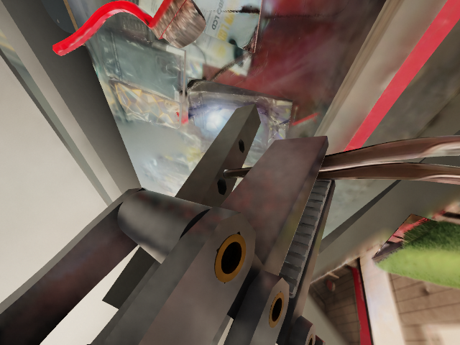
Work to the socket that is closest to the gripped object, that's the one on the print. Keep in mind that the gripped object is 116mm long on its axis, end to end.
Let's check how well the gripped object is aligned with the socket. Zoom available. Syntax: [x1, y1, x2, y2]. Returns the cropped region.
[180, 140, 280, 240]
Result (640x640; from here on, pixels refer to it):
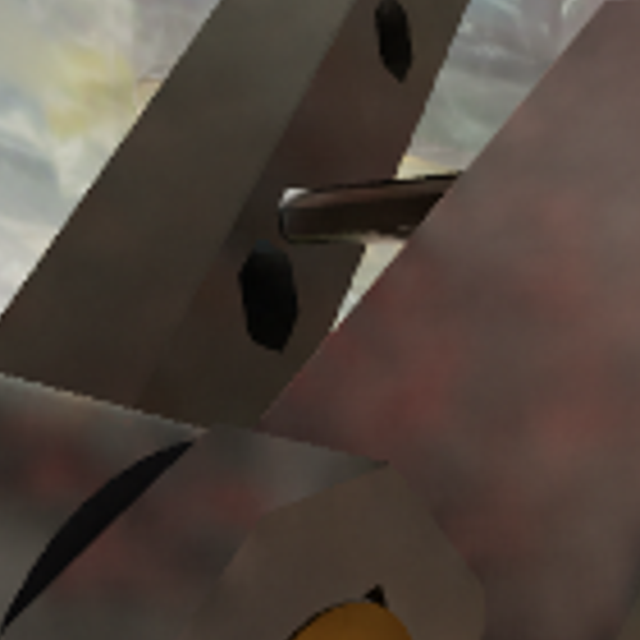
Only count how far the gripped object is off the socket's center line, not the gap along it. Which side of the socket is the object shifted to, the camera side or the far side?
The far side, 2.0 mm.
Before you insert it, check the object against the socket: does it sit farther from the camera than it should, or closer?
Farther
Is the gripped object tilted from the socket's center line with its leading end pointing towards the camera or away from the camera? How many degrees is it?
away, 5°
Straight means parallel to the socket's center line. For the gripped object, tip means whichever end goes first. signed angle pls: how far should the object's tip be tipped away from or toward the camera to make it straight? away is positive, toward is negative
-5°
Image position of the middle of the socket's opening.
(270, 295)
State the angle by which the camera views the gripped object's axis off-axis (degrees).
55°
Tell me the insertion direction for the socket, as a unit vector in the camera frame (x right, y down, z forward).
[-0.88, 0.06, 0.47]
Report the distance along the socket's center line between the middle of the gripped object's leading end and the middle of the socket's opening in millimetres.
1.5 mm
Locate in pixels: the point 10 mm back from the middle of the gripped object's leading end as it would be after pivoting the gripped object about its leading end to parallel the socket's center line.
(385, 210)
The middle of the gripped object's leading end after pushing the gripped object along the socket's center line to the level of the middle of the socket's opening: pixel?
(276, 218)
